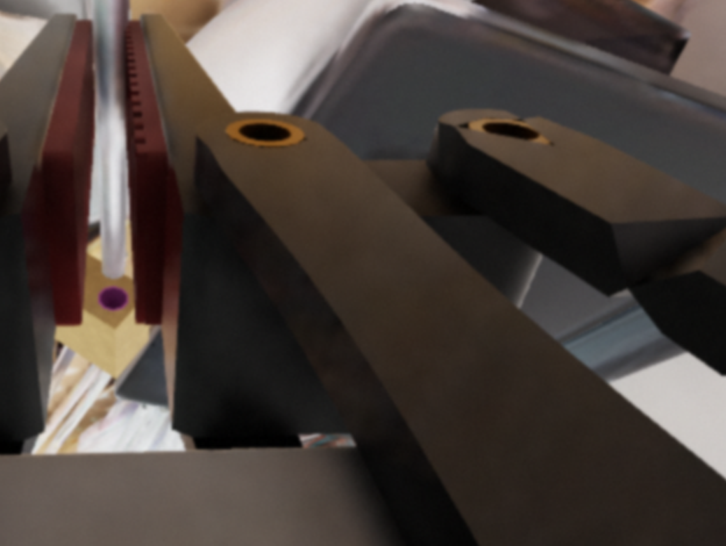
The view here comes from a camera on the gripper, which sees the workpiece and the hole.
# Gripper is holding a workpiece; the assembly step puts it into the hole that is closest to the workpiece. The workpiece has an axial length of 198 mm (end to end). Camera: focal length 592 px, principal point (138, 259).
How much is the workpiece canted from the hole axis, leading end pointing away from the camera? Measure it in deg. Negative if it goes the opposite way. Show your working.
If it were straight, the workpiece would be seen about 40° from end-on
It's seen about 36° from end-on
Its rear end leans 40 - 36 = 4° toward the camera, so its leading end points away from the camera
So: +4
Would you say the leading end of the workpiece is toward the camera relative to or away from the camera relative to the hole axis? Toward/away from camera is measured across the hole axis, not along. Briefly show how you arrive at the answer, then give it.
Leading end at (113, 269), hole at (113, 298)
Gap along the axis ≈ 11.0 mm
Pushed straight in, it lands at (114, 292)
Its miss has a component of 6.0 px away from the camera
Scale that way ≈ 2.6 px/mm
Offset = 6.0 / 2.6 = 2.3 mm
So: away
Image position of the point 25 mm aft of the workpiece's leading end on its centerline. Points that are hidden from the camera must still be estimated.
(113, 213)
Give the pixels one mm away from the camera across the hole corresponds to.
2.6
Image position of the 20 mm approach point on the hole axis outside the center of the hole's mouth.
(112, 255)
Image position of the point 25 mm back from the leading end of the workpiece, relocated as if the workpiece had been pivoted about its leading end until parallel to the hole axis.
(112, 208)
